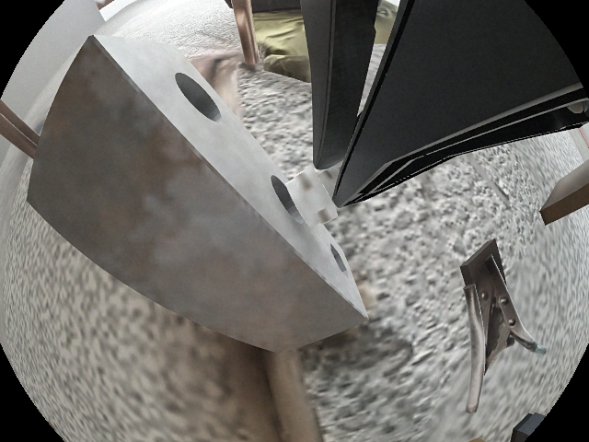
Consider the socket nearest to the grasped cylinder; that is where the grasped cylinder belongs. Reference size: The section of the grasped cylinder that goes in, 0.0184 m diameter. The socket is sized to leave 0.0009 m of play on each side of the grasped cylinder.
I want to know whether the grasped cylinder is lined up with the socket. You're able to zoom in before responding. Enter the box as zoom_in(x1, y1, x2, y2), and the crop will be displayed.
zoom_in(230, 150, 390, 310)
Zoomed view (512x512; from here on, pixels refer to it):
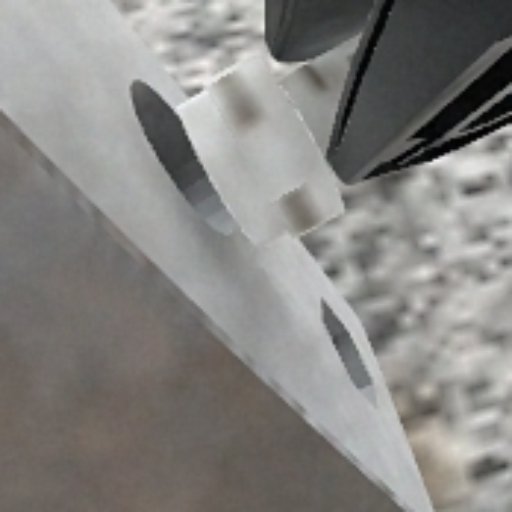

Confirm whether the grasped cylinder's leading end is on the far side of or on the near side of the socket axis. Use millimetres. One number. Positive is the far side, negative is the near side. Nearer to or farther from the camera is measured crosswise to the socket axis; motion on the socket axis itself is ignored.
-6.2

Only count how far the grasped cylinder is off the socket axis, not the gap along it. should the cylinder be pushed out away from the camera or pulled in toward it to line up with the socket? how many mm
pushed out away from the camera, 6.2 mm

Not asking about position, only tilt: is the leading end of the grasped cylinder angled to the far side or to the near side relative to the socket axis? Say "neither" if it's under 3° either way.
near side

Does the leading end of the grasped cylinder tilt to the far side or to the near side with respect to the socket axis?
near side
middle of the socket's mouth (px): (183, 155)
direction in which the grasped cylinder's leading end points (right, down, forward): [-0.86, 0.49, 0.11]
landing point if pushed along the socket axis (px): (191, 194)
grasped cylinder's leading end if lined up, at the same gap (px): (204, 142)
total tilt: 8°
